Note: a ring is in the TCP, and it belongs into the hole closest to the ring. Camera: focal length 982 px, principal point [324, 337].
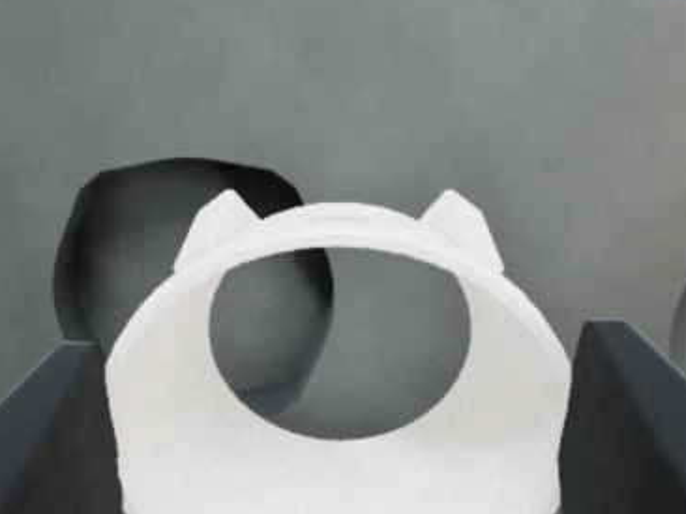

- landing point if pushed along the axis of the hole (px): [336, 253]
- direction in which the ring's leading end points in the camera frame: [0.02, -0.52, 0.85]
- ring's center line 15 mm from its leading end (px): [337, 431]
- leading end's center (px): [339, 336]
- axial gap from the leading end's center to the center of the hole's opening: 29.6 mm
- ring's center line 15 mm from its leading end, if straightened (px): [342, 400]
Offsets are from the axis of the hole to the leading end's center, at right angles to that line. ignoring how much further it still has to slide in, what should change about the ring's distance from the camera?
make it farther
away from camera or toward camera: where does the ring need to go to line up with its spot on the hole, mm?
away from camera, 9.4 mm
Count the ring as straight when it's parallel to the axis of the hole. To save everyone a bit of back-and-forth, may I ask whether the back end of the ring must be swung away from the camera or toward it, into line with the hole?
Toward
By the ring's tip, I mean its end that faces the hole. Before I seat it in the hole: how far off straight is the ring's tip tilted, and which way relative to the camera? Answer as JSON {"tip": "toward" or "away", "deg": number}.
{"tip": "toward", "deg": 11}
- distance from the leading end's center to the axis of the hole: 18.8 mm
